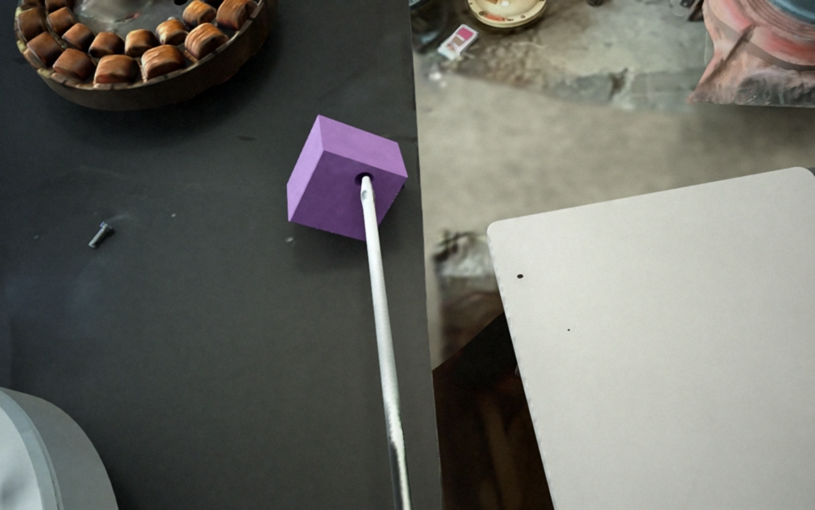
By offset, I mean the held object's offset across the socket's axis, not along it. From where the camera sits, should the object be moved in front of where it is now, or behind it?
behind

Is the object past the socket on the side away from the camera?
No

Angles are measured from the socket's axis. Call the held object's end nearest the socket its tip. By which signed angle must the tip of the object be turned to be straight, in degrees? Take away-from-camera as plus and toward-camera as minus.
-2°

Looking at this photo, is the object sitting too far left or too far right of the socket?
It's sitting too far right.

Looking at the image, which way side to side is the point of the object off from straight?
Right

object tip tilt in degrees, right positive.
3

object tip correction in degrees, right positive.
-3
